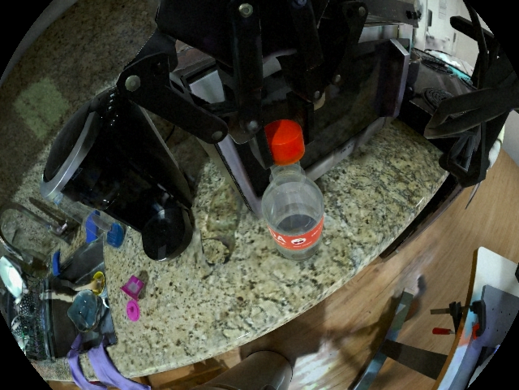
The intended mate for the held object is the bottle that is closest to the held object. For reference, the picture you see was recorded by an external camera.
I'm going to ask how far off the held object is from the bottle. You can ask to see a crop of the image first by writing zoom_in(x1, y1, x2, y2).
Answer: zoom_in(230, 100, 360, 230)
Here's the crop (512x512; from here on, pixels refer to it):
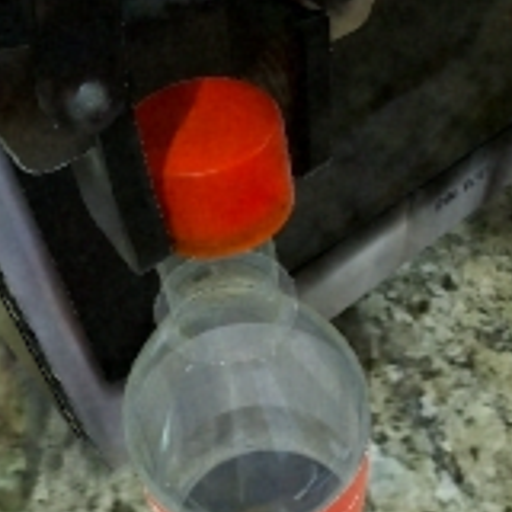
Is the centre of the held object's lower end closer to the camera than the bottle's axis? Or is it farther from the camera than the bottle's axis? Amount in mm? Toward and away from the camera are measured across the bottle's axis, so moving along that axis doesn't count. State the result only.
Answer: closer, 3 mm
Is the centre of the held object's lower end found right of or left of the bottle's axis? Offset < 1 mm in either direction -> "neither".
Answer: right
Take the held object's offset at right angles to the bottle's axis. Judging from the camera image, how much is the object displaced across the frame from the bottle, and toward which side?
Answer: 2 mm toward the right
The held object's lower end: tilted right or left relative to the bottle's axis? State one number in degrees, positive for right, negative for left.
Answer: 1
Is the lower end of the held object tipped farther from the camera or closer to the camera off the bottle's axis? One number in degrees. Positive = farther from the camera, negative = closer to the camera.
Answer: -2
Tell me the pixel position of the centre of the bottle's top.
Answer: (225,301)
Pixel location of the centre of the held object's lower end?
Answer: (215,200)
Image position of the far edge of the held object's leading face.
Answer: (205,153)
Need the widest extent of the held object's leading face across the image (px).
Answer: 156 px
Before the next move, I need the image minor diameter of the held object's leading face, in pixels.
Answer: 104 px
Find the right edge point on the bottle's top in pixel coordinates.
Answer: (296,288)
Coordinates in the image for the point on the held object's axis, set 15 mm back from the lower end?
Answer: (202,141)
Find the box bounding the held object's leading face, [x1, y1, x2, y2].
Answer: [139, 151, 293, 257]
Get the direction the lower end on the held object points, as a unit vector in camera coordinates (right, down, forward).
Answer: [0.25, 0.56, 0.79]
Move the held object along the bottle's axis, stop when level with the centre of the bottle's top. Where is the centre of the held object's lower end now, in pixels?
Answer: (236,309)
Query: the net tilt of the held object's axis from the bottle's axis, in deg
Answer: 2 deg
